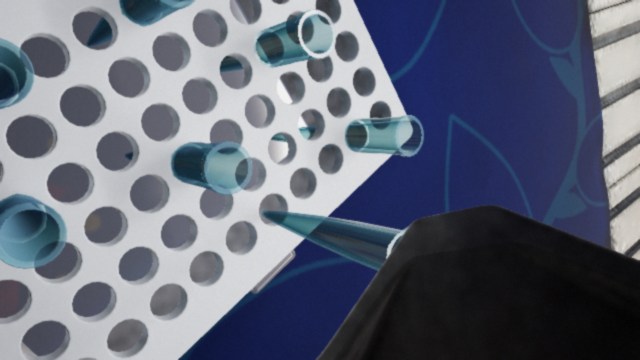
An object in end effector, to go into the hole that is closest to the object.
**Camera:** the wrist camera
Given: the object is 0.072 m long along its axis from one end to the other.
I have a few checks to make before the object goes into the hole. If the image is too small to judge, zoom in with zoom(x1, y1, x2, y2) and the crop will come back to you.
zoom(230, 140, 370, 280)
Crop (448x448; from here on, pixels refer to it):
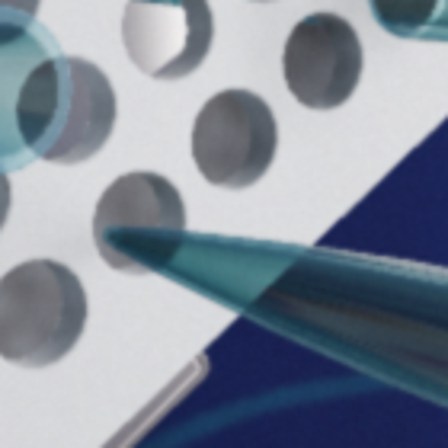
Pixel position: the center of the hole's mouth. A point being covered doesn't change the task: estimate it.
(140, 223)
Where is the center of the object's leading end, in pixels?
(112, 235)
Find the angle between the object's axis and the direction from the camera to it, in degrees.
25°
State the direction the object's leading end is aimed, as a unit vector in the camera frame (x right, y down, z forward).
[-0.50, -0.06, 0.86]
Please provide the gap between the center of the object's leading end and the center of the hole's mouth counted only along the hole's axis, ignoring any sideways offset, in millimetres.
0 mm
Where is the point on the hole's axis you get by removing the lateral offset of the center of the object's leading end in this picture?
(141, 224)
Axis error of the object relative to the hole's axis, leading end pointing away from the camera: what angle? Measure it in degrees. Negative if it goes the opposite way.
5
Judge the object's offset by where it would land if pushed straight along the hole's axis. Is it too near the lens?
Yes
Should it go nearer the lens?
No
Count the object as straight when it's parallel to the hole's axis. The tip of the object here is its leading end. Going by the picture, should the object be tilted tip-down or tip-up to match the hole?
tip-down
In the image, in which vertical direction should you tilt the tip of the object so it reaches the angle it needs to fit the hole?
Down
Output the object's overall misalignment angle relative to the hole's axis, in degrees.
5°
